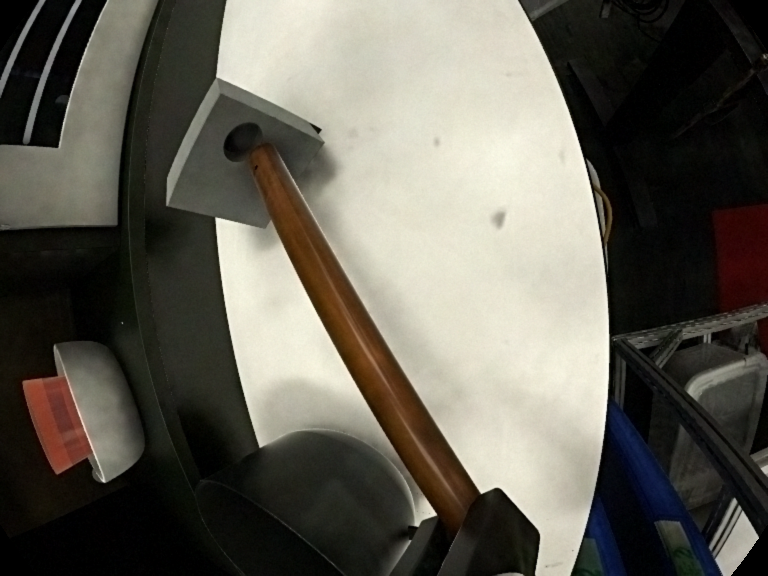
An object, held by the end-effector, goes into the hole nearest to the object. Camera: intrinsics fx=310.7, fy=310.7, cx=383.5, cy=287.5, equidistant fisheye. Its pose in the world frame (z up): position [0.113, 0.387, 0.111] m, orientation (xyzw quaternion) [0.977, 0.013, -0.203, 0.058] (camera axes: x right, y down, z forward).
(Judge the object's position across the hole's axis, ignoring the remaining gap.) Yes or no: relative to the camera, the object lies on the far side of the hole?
Yes
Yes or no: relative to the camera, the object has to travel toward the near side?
Yes
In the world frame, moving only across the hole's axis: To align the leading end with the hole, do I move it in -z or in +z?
+z
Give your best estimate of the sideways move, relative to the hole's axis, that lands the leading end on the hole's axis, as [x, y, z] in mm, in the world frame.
[-1.2, 3.6, 10.8]
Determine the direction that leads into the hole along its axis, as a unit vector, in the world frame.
[-0.65, 0.69, -0.30]
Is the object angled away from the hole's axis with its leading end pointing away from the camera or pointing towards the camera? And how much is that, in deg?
0°
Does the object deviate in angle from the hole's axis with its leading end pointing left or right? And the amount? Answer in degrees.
1° left
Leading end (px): x=260, y=155
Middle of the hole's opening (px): x=242, y=142
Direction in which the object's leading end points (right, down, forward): [-0.50, -0.75, 0.44]
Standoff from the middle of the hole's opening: 1.4 mm
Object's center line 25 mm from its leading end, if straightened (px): x=273, y=182
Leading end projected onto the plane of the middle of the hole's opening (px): x=260, y=154
